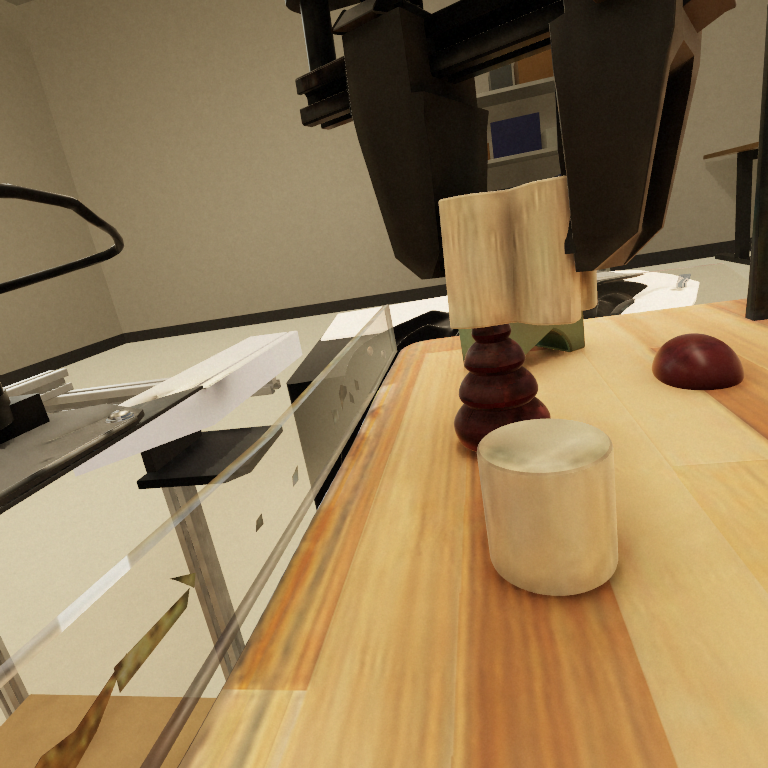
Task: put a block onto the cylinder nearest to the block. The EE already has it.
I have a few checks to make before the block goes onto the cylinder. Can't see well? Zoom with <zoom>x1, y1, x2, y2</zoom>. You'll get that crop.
<zoom>348, 80, 768, 500</zoom>
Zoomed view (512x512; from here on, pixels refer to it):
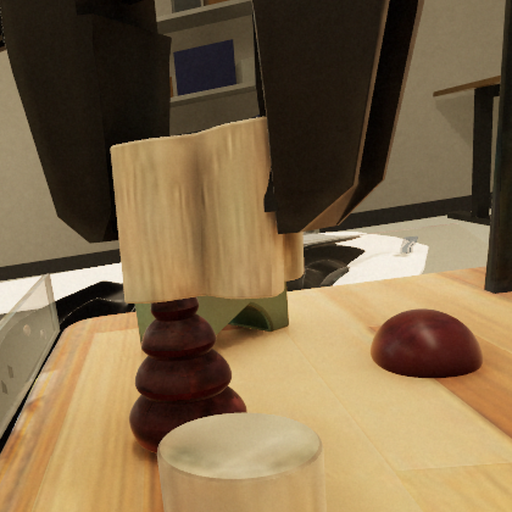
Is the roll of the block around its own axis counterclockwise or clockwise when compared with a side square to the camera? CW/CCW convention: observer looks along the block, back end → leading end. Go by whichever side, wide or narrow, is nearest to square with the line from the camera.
Clockwise
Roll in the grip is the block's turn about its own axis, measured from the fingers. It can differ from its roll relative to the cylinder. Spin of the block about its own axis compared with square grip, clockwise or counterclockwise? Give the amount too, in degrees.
7° counterclockwise
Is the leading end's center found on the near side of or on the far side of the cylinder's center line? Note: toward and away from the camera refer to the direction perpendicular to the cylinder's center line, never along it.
Near side
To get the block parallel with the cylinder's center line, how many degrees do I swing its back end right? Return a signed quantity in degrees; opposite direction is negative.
-2
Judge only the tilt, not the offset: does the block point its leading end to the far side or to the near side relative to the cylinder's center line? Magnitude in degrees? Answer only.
4° to the near side
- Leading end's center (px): x=217, y=288
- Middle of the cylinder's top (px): x=236, y=441
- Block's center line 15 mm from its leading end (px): x=211, y=196
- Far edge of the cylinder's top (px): x=233, y=411
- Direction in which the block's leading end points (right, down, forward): [0.13, 0.96, 0.23]
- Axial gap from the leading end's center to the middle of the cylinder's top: 28.9 mm
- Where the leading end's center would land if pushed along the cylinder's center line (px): x=231, y=444
